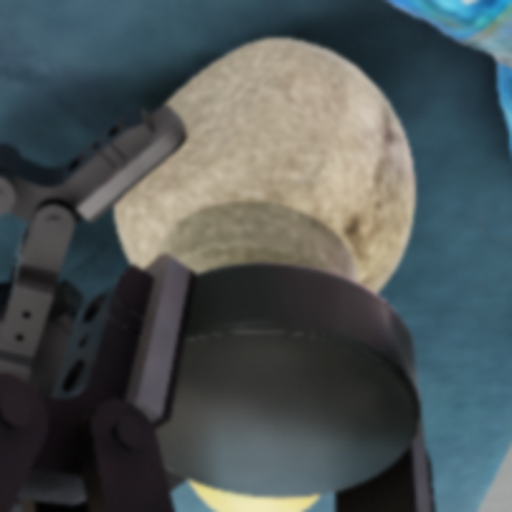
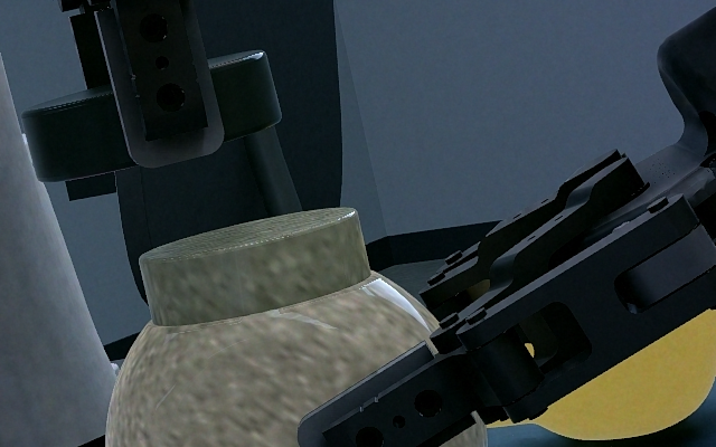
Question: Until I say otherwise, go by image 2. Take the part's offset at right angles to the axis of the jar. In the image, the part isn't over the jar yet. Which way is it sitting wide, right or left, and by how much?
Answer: Left, 16.1 mm
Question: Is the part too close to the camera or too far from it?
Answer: Too close
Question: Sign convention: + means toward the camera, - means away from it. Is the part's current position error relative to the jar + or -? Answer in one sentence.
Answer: The error is +.
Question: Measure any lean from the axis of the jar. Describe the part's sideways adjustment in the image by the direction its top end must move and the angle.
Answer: Right, 1.7°
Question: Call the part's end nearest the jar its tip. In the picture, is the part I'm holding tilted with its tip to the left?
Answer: No
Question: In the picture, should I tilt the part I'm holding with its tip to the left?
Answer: Yes
